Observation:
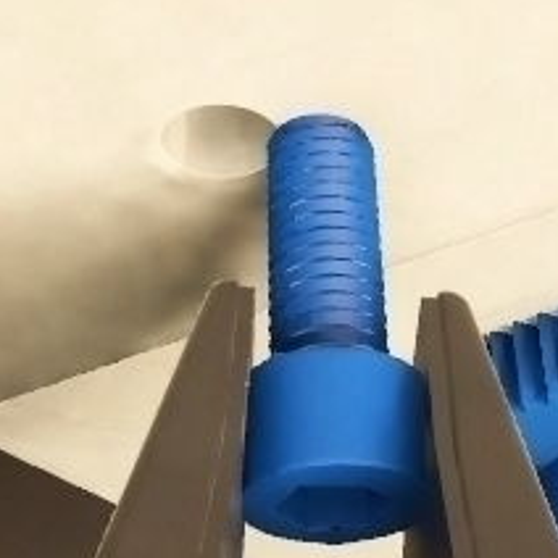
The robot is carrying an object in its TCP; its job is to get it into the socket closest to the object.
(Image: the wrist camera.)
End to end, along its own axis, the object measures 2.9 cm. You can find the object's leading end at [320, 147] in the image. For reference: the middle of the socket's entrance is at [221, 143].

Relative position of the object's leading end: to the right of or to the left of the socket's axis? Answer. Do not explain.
right
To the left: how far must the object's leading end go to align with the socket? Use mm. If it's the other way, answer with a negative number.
7.5
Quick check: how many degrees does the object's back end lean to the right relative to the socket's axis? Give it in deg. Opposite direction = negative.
0.5
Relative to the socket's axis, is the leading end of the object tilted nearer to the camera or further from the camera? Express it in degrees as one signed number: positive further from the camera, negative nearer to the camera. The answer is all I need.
1.3
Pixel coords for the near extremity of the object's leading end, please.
[322, 112]
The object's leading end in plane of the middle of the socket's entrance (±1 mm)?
yes
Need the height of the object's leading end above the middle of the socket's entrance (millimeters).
0.3
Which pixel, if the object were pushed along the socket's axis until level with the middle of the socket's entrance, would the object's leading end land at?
[320, 144]
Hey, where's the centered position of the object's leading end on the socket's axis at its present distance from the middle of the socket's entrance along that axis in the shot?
[221, 146]
